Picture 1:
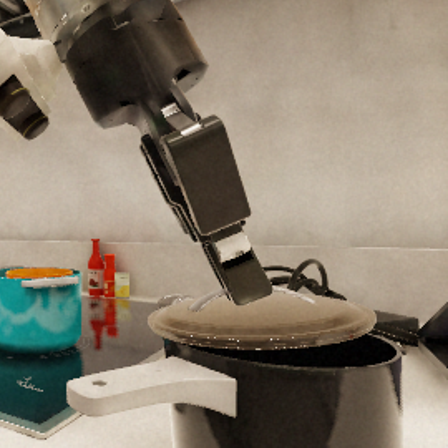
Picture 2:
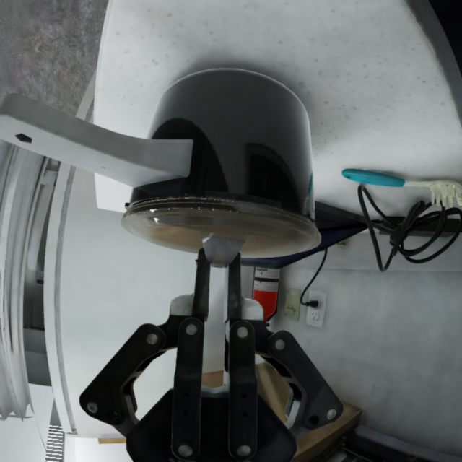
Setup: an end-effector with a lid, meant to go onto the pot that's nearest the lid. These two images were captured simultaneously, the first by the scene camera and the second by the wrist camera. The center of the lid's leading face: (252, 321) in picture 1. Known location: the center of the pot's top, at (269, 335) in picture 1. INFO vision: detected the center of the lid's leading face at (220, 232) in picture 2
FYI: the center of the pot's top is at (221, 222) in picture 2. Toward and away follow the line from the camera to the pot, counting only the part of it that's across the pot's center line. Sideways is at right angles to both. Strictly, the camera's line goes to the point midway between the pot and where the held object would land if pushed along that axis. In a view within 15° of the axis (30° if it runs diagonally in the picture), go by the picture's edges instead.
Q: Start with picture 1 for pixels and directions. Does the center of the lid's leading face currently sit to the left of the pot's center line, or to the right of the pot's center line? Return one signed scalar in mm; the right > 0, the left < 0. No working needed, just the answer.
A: -8.3
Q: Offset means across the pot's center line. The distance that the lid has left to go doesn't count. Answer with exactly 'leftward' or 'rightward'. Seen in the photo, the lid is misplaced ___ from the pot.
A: leftward
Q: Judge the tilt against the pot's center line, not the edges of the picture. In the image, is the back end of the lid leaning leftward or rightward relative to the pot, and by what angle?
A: Leftward, 5.6°
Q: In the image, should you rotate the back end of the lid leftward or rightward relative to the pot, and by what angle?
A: Rightward, 5.6°
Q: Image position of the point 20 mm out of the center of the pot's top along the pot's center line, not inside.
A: (267, 299)
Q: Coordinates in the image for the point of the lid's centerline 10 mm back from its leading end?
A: (249, 303)
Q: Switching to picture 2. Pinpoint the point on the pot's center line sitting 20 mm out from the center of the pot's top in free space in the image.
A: (217, 254)
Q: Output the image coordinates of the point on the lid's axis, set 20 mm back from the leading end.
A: (217, 266)
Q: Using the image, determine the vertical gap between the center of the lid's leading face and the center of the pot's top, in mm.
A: 7.2 mm
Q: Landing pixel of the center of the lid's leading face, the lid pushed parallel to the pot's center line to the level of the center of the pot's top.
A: (221, 220)
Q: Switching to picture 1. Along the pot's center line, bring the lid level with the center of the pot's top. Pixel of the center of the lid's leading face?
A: (252, 335)
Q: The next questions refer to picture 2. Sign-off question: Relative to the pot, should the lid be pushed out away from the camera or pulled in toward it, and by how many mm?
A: Out away from the camera, 8.6 mm
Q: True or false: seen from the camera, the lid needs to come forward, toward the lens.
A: False
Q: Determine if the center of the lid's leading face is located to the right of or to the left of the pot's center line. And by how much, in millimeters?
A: right, 0.4 mm
